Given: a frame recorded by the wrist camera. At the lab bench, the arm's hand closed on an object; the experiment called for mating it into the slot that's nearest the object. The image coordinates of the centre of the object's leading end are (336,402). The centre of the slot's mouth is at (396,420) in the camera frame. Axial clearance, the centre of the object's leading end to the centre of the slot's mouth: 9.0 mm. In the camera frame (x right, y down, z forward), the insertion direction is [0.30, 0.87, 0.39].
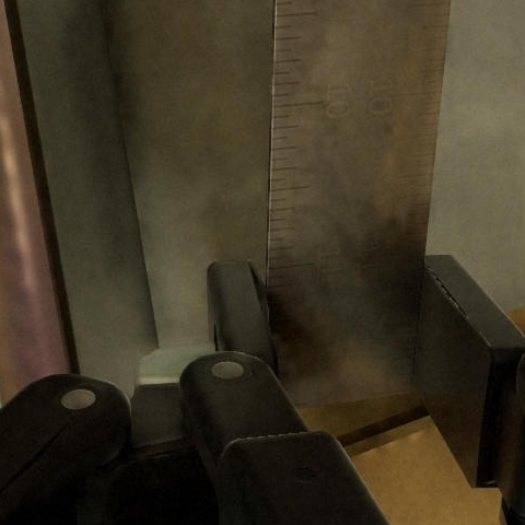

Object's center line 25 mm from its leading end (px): (345,265)
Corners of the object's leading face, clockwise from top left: (261,410), (408,390), (411,394), (263,414)
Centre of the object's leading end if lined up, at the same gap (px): (386,377)
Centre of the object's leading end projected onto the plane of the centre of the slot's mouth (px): (348,445)
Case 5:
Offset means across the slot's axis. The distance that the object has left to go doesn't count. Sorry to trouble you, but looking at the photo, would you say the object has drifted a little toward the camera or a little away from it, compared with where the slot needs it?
toward
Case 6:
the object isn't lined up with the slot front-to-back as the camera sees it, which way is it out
forward, toward the camera
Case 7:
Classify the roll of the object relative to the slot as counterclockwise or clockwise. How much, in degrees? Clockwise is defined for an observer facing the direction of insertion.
0.1° counterclockwise
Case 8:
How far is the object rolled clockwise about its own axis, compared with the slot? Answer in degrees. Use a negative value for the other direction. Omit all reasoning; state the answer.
-0.1
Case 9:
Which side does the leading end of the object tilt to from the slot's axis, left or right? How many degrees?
15.4° left
